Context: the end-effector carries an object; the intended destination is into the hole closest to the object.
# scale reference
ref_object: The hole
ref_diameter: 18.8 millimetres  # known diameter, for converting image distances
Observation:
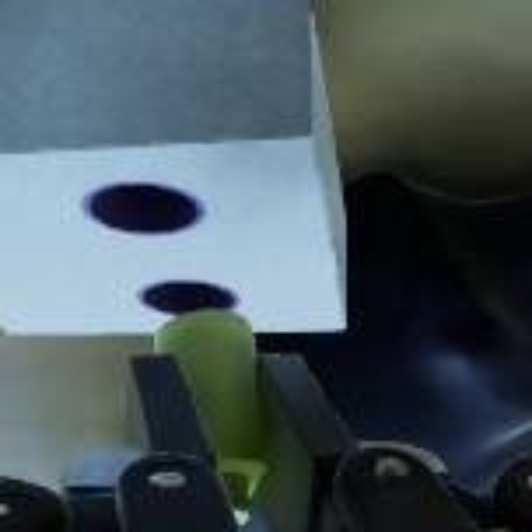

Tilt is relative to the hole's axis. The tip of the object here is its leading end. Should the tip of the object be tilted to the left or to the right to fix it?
The tip should be tilted to the right.

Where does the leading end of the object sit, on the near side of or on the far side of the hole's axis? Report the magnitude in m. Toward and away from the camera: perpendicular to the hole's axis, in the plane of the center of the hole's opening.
0.001 m to the near side

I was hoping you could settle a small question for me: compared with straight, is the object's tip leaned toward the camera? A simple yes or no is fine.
No

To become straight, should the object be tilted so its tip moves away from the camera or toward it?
It should be tilted so its tip moves toward the camera.

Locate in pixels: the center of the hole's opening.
(143, 209)

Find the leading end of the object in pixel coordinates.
(203, 333)

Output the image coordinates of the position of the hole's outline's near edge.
(143, 184)

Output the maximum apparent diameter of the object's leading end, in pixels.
98

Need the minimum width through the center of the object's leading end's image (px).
48

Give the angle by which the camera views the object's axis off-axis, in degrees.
60.8

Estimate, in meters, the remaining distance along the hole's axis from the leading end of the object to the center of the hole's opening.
0.022 m

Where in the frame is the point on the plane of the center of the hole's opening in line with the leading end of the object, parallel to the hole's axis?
(210, 210)

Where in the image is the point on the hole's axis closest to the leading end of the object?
(133, 331)

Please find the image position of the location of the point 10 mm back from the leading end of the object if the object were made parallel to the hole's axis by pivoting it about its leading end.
(200, 393)
